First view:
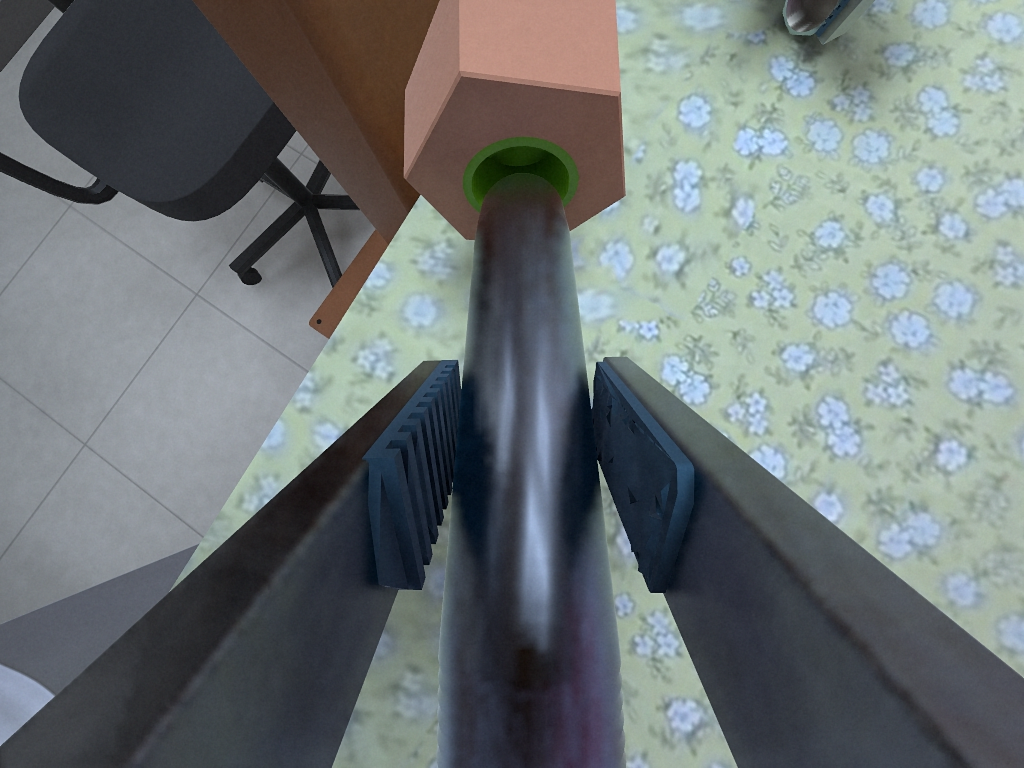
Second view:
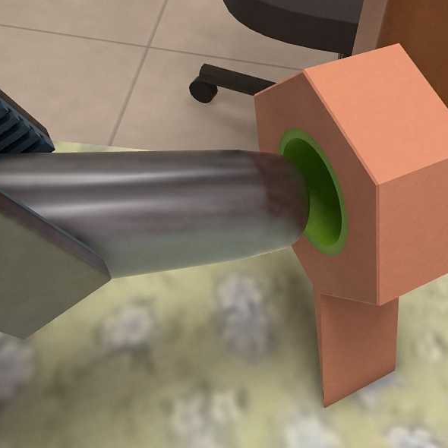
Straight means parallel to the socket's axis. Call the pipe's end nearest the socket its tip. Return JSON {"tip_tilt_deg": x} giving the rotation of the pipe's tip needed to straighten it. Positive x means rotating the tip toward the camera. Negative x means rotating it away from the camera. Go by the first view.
{"tip_tilt_deg": 21}
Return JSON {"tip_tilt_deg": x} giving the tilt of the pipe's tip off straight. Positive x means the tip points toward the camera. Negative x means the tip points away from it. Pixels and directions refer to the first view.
{"tip_tilt_deg": -21}
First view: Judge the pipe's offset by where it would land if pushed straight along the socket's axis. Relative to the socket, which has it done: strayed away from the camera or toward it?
toward
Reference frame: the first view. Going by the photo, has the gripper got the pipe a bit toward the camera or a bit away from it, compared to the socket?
A bit toward the camera, 1.9 mm.
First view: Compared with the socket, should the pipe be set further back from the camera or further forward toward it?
Further back
